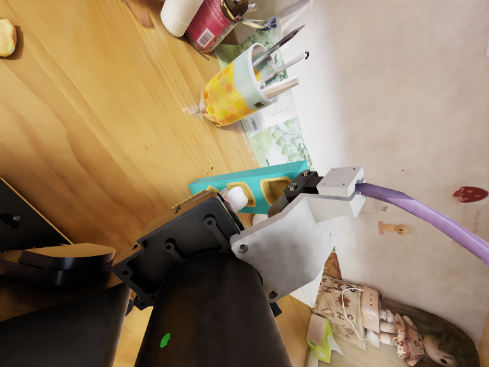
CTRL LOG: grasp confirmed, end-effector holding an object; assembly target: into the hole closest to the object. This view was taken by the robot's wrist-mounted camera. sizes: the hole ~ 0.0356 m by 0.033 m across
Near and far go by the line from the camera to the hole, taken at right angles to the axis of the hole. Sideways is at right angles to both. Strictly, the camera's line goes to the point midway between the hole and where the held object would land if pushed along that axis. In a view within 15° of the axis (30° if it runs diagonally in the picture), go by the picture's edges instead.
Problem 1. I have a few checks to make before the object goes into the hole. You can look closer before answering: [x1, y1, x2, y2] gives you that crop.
[190, 160, 290, 260]
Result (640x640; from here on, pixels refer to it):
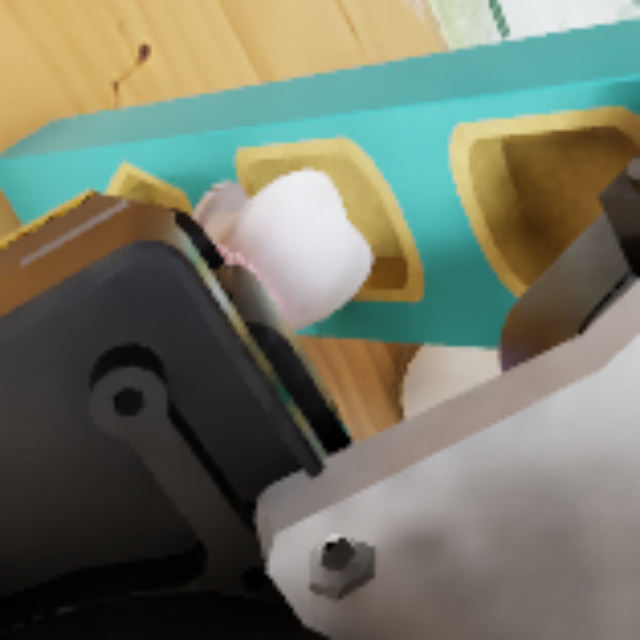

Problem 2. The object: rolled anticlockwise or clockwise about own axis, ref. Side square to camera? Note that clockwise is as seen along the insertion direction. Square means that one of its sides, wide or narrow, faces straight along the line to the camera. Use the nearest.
clockwise

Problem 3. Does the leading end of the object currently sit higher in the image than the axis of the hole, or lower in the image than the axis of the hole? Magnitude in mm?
higher, 4.1 mm

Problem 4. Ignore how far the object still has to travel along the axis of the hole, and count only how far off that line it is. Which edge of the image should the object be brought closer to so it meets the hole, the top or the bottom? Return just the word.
bottom

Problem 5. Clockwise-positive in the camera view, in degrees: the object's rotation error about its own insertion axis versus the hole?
-5°

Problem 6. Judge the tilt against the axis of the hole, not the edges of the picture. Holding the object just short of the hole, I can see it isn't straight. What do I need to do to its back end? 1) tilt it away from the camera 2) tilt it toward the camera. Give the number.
2

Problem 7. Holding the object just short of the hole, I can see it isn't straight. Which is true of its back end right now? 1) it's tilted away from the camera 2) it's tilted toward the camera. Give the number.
1

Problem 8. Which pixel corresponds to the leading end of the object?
(303, 218)

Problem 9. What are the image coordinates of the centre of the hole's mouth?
(326, 224)

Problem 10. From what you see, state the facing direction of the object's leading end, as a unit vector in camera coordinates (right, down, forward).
[0.58, -0.55, 0.60]

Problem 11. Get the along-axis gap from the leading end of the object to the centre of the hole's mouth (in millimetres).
4.8 mm

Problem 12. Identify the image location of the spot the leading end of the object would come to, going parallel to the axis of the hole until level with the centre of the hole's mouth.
(316, 206)

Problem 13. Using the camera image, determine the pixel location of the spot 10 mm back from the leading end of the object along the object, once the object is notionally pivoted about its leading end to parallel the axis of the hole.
(273, 246)
